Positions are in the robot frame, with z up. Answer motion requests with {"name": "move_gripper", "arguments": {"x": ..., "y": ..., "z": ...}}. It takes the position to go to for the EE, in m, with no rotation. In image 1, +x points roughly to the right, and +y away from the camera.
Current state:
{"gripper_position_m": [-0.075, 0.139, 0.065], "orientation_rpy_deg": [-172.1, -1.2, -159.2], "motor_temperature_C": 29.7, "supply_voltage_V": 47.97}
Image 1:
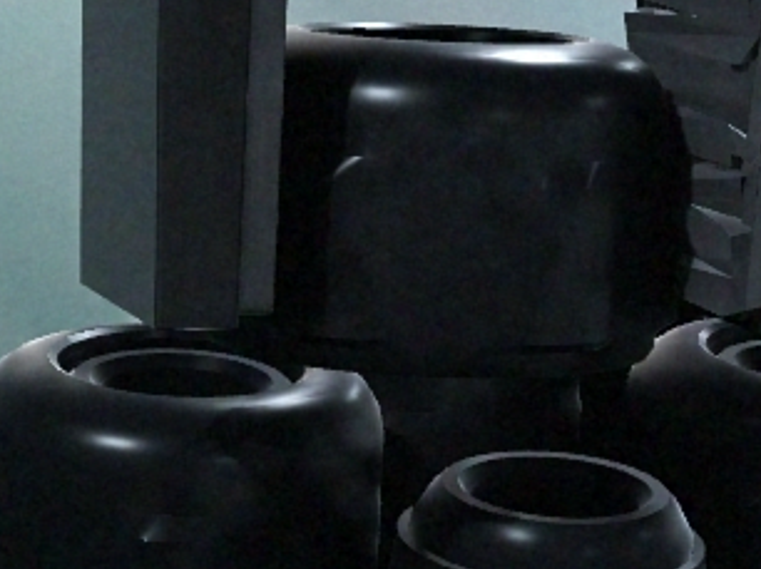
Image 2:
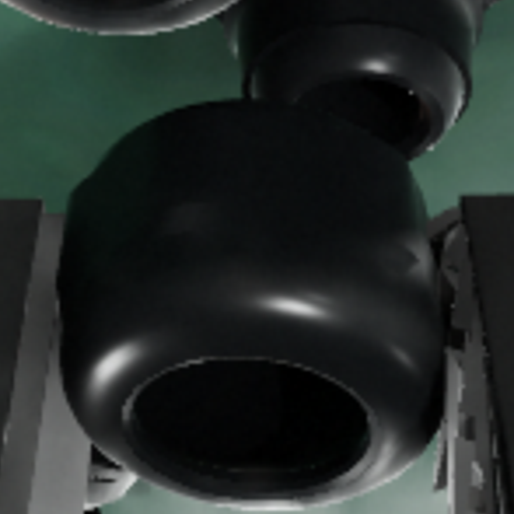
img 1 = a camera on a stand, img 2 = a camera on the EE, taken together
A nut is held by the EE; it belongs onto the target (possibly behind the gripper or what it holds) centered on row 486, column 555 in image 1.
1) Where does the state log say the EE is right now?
[-0.075, 0.139, 0.065]

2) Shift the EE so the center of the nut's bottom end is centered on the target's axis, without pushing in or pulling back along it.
{"name": "move_gripper", "arguments": {"x": -0.063, "y": 0.143, "z": 0.065}}

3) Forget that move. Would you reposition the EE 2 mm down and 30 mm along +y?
{"name": "move_gripper", "arguments": {"x": -0.075, "y": 0.169, "z": 0.063}}
